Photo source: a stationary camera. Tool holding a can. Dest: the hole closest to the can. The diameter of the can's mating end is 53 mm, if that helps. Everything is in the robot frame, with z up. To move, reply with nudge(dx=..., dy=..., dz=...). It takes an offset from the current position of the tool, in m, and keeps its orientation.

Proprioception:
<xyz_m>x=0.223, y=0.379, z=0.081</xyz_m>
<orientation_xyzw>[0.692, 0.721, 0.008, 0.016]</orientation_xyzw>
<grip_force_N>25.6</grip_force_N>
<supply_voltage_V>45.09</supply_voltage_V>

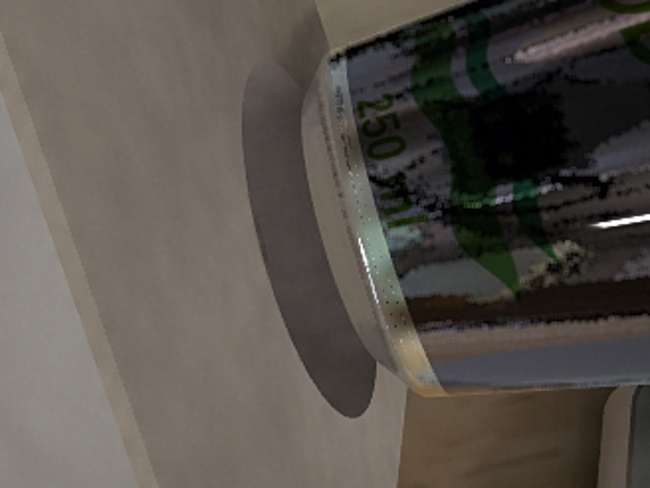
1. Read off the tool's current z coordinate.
0.081 m

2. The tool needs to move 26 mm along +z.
nudge(dx=0.000, dy=0.000, dz=0.026)
